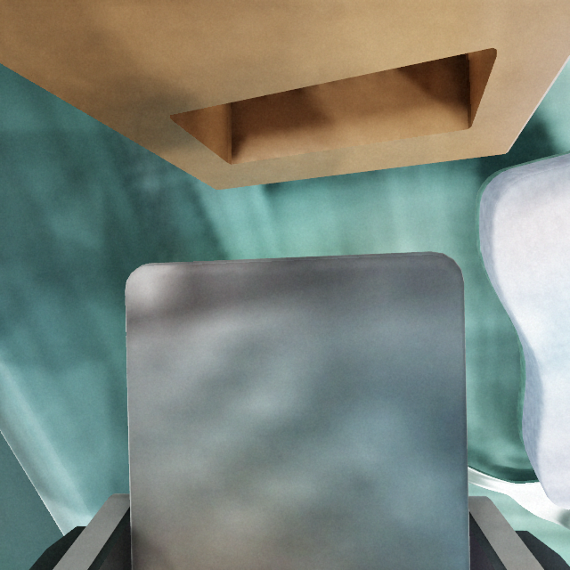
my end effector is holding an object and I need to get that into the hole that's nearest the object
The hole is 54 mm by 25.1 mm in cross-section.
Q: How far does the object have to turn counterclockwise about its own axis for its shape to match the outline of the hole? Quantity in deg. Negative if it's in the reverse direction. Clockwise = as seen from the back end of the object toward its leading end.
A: +2
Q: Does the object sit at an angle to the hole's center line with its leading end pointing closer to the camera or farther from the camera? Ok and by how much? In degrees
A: Closer, 3°
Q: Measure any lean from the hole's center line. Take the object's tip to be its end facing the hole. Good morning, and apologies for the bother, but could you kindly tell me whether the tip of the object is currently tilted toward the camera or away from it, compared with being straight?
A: Toward
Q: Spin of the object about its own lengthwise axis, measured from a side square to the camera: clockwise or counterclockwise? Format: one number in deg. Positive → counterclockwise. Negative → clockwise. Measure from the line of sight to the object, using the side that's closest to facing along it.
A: +15
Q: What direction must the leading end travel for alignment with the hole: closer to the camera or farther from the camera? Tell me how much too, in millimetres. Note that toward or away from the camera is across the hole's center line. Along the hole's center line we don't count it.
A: Farther, 5 mm
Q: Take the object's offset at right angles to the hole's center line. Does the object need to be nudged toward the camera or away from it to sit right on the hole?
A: Away from it
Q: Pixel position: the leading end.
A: x=291, y=261
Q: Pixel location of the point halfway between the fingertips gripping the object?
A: x=296, y=551
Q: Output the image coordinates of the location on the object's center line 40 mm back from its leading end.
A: x=295, y=489
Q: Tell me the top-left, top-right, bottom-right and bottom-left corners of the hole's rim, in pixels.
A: x=166, y=115, x=500, y=46, x=470, y=128, x=229, y=164
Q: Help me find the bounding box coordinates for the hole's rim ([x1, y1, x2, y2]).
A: [166, 46, 500, 164]
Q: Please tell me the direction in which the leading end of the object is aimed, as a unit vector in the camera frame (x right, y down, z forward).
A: [-0.02, -1.00, 0.00]
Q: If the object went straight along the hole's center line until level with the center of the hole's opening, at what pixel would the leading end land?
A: x=288, y=110
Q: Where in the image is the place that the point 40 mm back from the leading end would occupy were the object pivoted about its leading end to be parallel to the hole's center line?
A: x=294, y=495
